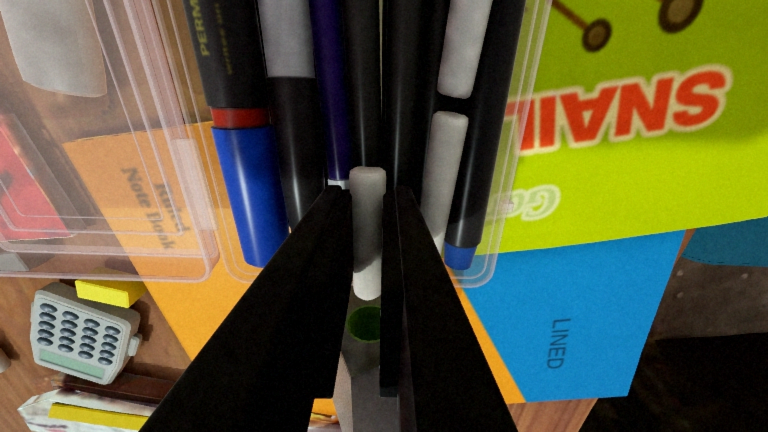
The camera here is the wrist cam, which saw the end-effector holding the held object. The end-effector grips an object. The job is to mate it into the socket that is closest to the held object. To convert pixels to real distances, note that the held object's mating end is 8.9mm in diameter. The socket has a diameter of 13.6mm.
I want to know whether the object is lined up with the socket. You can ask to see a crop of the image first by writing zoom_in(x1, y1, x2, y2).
zoom_in(260, 160, 450, 350)
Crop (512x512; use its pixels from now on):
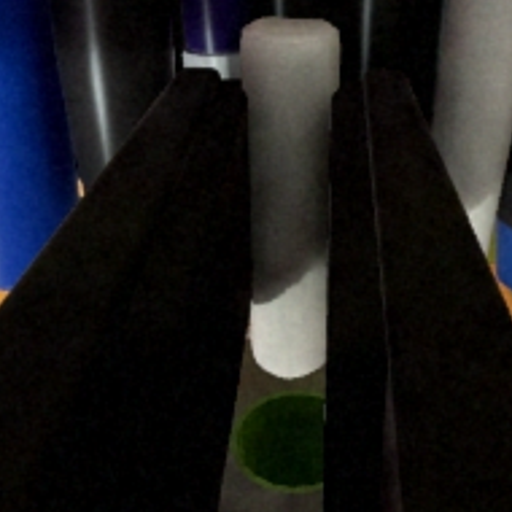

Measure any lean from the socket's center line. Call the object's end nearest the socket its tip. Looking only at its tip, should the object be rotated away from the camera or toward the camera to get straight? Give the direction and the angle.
Away from the camera, 4°

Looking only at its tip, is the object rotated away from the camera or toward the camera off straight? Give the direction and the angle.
Toward the camera, 4°
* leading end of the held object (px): x=291, y=357
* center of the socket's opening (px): x=297, y=437
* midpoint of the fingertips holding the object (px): x=292, y=180
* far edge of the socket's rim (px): x=297, y=394
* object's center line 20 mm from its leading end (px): x=291, y=188
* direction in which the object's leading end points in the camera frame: [-0.02, 0.93, 0.37]
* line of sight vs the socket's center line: 44 degrees

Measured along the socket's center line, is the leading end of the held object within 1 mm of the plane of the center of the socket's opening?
no
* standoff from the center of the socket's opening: 11.1 mm
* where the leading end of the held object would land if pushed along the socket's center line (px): x=292, y=434
